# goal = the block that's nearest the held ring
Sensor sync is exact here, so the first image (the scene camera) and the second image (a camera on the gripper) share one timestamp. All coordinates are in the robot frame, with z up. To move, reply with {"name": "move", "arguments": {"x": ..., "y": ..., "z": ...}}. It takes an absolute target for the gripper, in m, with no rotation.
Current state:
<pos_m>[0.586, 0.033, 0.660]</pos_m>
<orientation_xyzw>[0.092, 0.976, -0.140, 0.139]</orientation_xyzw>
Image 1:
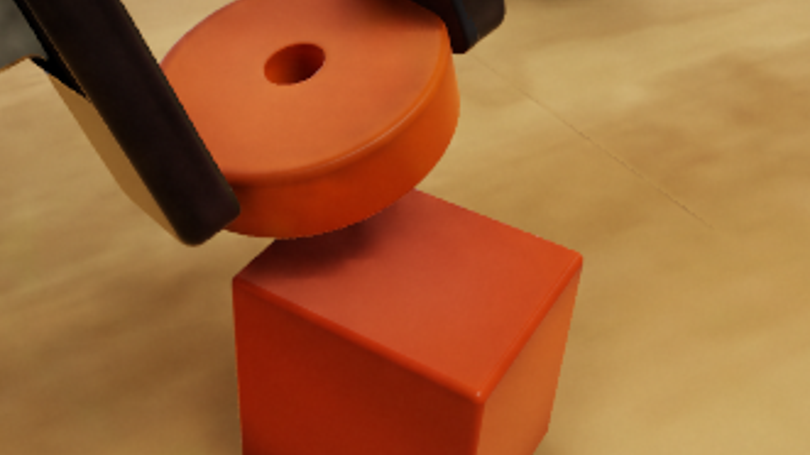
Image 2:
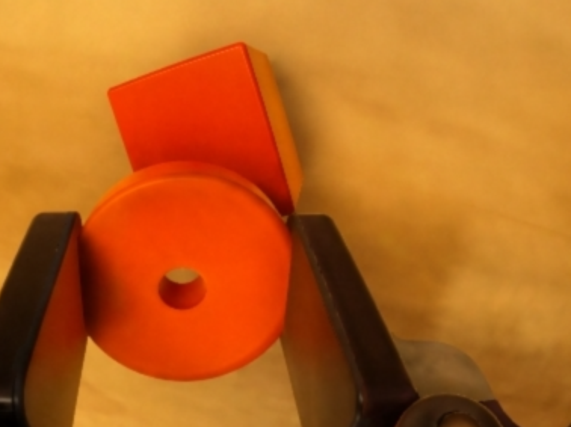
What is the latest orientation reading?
[0.092, 0.976, -0.140, 0.139]
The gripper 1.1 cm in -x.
{"name": "move", "arguments": {"x": 0.575, "y": 0.033, "z": 0.660}}
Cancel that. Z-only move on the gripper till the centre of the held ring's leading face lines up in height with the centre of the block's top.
{"name": "move", "arguments": {"x": 0.586, "y": 0.033, "z": 0.651}}
